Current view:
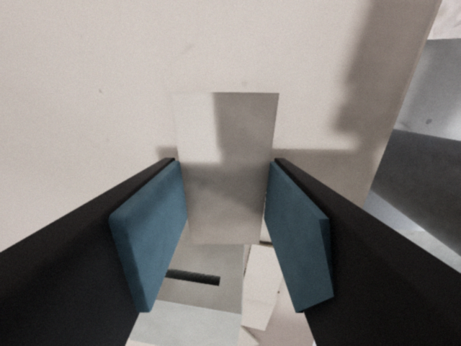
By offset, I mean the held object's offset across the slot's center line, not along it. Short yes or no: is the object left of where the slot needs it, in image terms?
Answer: No
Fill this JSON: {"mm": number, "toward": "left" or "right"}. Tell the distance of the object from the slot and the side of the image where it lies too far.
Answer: {"mm": 21.4, "toward": "right"}
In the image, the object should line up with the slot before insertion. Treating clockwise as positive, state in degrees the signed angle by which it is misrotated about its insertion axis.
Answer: -7°
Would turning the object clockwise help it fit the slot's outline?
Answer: Yes.
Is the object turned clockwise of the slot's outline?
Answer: No.
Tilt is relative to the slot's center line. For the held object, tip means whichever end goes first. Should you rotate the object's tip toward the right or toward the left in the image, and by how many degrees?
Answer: Toward the left, 4°
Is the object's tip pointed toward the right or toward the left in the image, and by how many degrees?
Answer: Toward the right, 4°
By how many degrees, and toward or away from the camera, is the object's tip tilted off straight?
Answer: 2 degrees, away from the camera.
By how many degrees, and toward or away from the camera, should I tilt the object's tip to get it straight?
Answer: 2 degrees, toward the camera.
